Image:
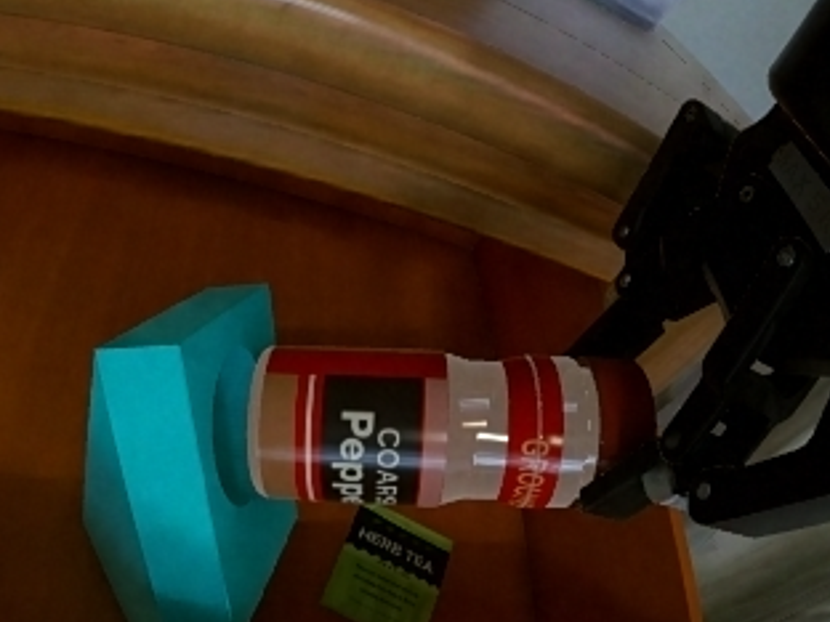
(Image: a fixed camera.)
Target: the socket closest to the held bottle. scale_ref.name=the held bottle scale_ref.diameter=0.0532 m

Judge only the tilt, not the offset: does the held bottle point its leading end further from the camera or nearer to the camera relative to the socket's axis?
Nearer

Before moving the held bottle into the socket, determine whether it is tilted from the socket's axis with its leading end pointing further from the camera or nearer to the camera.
Nearer
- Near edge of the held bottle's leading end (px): (245, 421)
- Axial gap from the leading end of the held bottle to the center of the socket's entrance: 8.2 mm
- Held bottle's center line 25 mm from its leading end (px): (333, 424)
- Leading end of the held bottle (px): (262, 421)
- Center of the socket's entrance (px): (242, 426)
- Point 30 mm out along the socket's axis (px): (325, 425)
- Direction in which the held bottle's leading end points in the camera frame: [-0.98, -0.03, 0.18]

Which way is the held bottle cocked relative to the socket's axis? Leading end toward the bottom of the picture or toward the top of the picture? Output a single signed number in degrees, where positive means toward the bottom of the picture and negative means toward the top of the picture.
-3

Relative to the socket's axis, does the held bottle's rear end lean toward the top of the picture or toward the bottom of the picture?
Down
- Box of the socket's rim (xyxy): [212, 346, 266, 506]
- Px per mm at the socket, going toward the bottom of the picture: 2.8

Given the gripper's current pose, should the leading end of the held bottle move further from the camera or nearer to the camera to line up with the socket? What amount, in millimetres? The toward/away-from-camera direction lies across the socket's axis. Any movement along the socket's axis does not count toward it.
Hard to tell from this view: somewhere between 7.0 mm nearer and 5.0 mm further. I'd look again from closer, or from another side.
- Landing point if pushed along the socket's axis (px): (240, 421)
